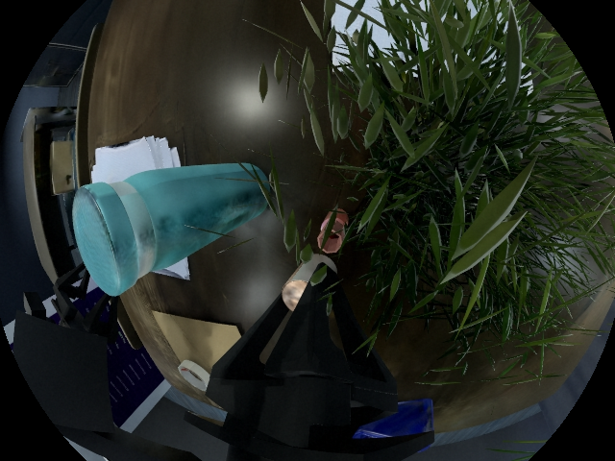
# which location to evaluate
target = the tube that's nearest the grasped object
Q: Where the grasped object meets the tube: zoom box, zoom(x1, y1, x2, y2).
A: zoom(270, 220, 370, 320)
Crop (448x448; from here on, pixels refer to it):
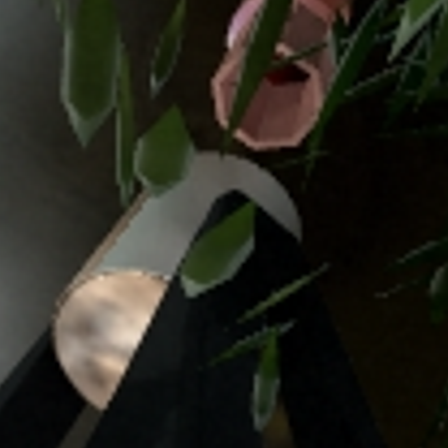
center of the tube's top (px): [267, 97]
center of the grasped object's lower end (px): [220, 226]
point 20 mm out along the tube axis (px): [253, 139]
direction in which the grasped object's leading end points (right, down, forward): [0.32, -0.31, 0.89]
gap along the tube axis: 29.9 mm
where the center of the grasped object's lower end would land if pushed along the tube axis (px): [246, 152]

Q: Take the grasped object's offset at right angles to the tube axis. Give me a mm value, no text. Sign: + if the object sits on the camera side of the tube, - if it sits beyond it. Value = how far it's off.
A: -11.6

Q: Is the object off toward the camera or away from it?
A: away

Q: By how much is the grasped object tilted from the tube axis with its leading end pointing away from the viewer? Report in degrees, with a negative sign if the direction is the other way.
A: -4
